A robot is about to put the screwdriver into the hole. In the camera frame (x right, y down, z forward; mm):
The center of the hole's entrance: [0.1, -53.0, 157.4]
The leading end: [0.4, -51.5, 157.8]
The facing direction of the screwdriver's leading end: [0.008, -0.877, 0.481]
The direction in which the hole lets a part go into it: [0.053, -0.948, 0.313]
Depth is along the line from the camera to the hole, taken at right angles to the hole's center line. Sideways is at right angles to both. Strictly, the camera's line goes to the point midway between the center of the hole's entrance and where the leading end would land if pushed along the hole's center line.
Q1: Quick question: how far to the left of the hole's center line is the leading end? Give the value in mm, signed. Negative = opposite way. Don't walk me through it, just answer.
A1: -0.4
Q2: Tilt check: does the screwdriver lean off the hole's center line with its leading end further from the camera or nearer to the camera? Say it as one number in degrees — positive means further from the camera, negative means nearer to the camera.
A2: 10.6
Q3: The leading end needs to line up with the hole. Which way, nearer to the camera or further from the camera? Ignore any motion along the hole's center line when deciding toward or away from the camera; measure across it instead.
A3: Nearer
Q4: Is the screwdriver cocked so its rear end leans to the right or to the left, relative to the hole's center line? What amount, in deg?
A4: 2.2° right
